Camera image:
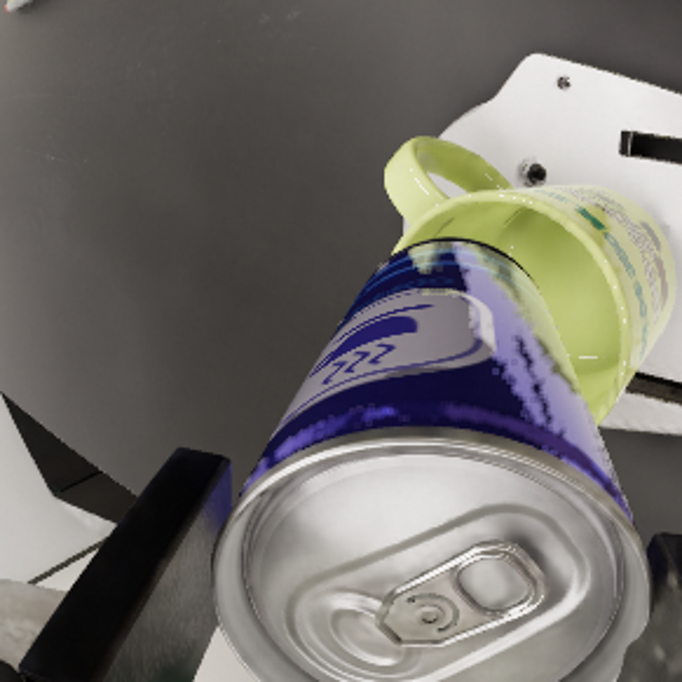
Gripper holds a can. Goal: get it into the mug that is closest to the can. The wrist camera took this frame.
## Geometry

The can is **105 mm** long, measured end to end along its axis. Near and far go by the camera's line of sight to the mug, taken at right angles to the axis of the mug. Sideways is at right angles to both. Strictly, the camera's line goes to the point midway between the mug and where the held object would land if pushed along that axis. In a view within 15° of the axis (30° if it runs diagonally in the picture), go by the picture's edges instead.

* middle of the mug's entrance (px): x=493, y=331
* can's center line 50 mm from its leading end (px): x=444, y=419
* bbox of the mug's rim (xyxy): [385, 200, 620, 450]
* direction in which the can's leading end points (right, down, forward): [0.01, -0.34, 0.94]
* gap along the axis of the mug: 27.5 mm
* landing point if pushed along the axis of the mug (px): x=494, y=310

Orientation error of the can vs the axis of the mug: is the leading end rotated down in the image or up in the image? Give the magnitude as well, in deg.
up, 17°

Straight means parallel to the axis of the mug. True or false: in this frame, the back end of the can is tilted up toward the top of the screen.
False

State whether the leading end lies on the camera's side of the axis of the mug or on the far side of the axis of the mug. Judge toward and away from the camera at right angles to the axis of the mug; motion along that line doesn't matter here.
camera's side

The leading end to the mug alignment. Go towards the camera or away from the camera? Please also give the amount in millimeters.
away, 4.1 mm

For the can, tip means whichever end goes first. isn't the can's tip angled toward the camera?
no

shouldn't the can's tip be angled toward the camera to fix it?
yes

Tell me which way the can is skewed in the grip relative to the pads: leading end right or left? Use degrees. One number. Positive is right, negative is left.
0
